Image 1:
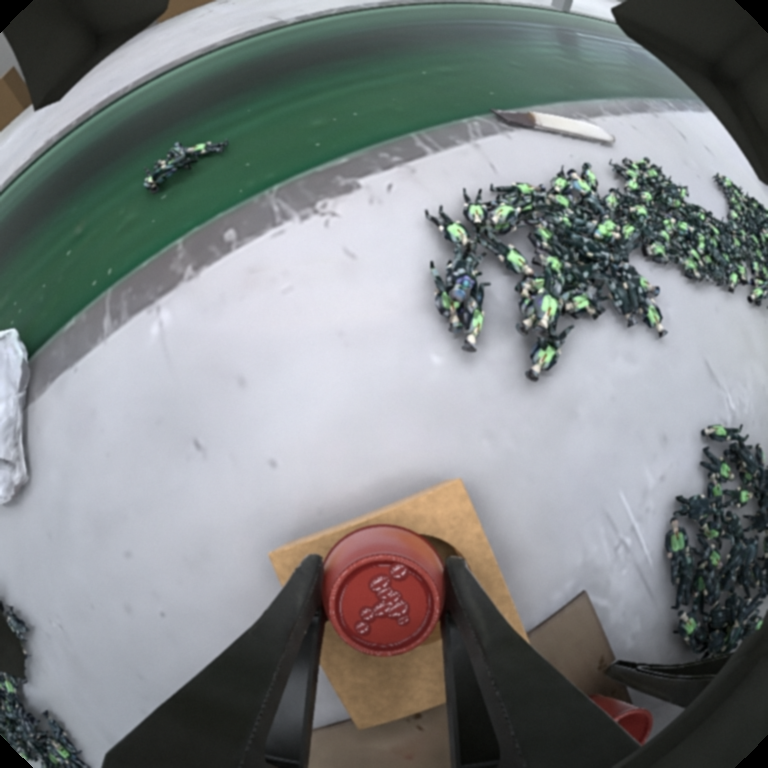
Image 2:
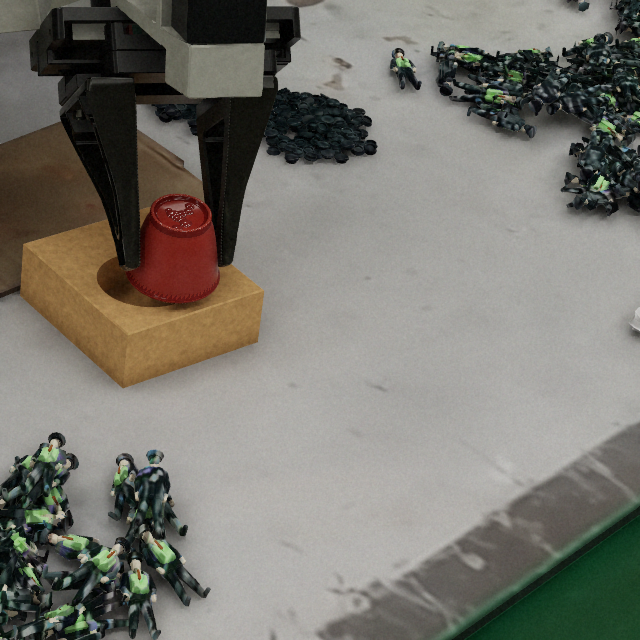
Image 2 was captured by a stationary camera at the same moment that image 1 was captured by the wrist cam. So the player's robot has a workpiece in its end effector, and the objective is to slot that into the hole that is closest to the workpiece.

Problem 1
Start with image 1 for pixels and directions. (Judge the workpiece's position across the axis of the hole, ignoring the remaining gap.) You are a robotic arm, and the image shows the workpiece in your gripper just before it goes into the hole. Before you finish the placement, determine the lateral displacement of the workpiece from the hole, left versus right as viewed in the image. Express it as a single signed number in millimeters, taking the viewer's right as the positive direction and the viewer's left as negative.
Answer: -8.7 mm
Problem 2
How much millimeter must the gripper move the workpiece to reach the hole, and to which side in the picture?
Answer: 8.7 mm to the right
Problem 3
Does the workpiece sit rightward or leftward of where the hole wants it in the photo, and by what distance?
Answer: Leftward, 8.7 mm
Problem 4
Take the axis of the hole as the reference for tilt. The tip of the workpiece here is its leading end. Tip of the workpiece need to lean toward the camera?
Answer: Yes
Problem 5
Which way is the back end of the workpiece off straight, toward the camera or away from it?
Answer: Toward the camera, by 6.4°.
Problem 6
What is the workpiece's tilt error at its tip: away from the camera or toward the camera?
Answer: The tip is off by 6.4° away from the camera.
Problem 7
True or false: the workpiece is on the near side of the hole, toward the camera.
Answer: True
